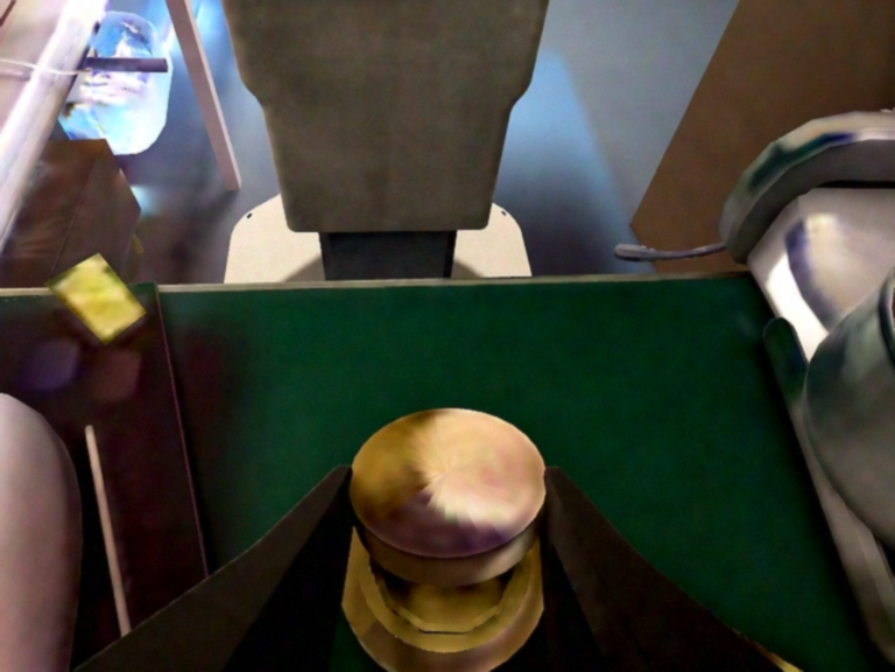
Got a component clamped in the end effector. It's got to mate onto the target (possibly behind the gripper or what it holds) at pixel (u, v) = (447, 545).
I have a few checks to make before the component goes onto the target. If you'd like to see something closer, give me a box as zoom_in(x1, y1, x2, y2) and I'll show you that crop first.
zoom_in(220, 242, 650, 672)
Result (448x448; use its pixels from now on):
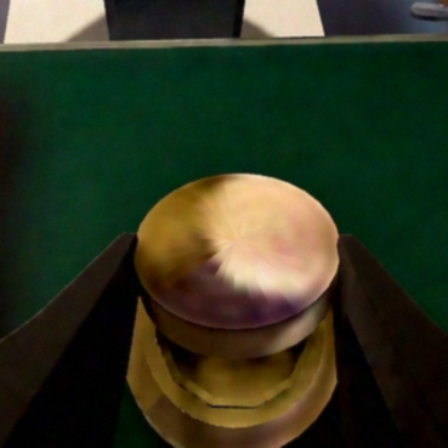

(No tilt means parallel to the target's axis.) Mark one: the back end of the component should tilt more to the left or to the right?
right

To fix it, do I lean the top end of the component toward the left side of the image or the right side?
Right side

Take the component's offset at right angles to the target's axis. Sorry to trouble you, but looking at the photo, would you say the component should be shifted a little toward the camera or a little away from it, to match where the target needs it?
toward

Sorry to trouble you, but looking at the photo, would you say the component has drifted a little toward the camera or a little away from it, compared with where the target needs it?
away

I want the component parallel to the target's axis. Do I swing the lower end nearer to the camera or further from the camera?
further
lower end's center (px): [237, 269]
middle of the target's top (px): [236, 316]
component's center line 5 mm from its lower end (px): [237, 251]
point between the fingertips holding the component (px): [235, 258]
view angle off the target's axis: 14 deg
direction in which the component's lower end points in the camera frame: [0.02, 0.85, 0.53]
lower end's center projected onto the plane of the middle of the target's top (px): [233, 284]
